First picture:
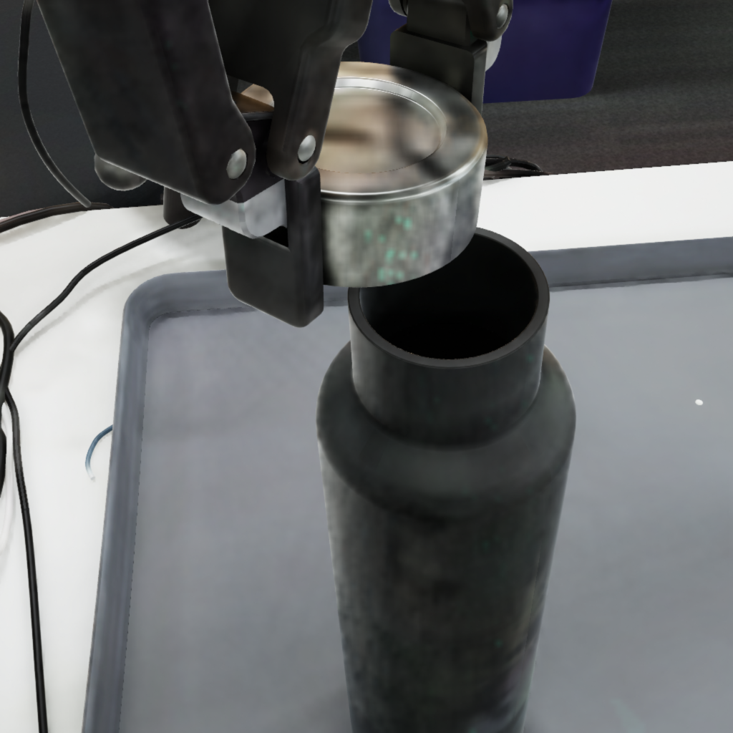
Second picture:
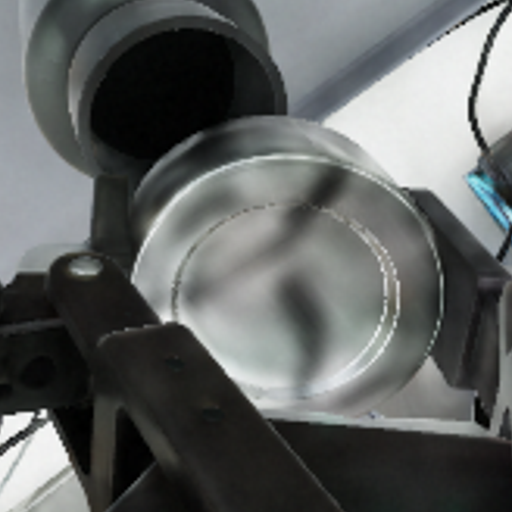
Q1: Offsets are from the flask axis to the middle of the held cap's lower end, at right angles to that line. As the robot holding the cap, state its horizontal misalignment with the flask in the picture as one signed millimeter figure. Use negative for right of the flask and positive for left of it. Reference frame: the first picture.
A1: +22.3 mm
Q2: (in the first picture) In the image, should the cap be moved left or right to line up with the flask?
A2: Right
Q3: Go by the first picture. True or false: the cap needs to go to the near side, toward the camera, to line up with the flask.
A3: True
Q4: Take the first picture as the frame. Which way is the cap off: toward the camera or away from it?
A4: Away from the camera, 1.2 mm.
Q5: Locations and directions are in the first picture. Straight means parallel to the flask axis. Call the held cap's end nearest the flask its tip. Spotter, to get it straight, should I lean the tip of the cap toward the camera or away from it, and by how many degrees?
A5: Away from the camera, 7°
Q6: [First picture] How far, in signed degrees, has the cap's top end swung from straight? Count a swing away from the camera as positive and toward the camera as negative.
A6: +7°
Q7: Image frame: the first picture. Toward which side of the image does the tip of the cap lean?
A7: Left
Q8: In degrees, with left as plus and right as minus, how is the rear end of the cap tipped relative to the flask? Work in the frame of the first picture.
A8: -4°
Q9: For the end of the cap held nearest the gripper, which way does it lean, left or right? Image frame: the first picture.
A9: right
